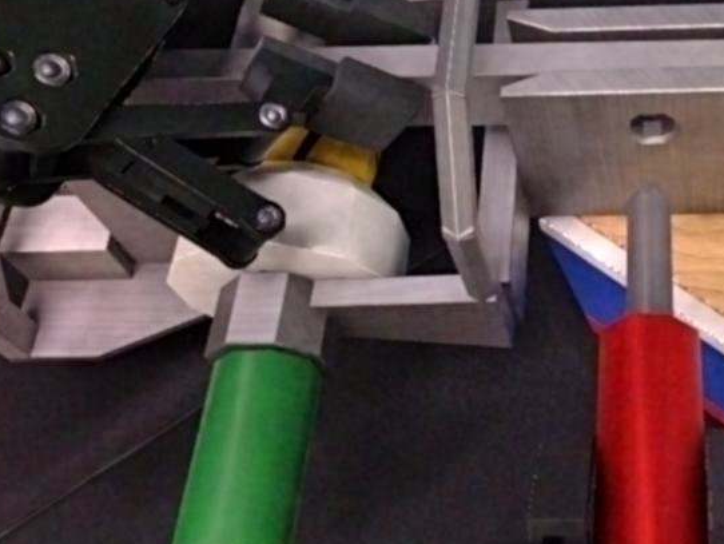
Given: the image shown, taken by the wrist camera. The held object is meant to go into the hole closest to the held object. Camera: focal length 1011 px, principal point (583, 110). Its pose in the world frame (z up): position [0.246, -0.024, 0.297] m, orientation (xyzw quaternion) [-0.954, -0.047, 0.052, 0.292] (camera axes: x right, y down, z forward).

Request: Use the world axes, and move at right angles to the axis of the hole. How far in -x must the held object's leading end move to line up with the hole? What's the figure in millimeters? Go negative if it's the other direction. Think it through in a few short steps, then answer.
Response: Move right ≈ 0.9 mm, along [1.00, 0.09, -0.01]
Move away from the camera ≈ 9.3 mm, along [-0.01, 0.00, -1.00]
x: 0.9 × 1.0 + 9.3 × -0.01 = 0.8 mm
Answer: -0.8
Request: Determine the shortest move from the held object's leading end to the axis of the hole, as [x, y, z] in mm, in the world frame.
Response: [0.8, 0.1, -9.3]
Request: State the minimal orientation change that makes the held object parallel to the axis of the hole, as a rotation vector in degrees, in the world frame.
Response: [12, 1, 0]
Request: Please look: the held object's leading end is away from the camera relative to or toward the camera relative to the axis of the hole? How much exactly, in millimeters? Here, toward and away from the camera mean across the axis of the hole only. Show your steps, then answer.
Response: Leading end at (649, 187), hole at (652, 128)
Gap along the axis ≈ 19.3 mm
Pushed straight in, it lands at (648, 103)
Its miss has a component of 25.3 px toward the camera
Scale that way ≈ 2.73 px/mm
Offset = 25.3 / 2.73 = 9.3 mm
Answer: 9.3 mm toward
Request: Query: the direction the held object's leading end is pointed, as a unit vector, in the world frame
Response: [-0.09, 0.98, -0.20]
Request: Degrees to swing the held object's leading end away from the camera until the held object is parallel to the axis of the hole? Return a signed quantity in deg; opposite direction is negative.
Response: -12
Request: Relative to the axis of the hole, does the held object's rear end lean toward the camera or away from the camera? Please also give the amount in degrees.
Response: 12° toward
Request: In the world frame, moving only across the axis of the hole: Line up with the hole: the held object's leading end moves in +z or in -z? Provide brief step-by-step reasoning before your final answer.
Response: Move right ≈ 0.9 mm, along [1.00, 0.09, -0.01]
Move away from the camera ≈ 9.3 mm, along [-0.01, 0.00, -1.00]
z: 0.9 × -0.01 + 9.3 × -1.0 = -9.3 mm
Answer: -z
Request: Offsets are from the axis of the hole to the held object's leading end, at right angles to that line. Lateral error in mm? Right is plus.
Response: -0.9 mm
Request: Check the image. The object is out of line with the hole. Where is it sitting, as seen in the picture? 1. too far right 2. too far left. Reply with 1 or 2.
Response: 2
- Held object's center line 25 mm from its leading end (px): (649, 298)
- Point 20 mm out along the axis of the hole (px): (654, 214)
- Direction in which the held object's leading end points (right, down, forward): [0.04, -0.70, 0.71]
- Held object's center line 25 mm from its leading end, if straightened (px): (650, 312)
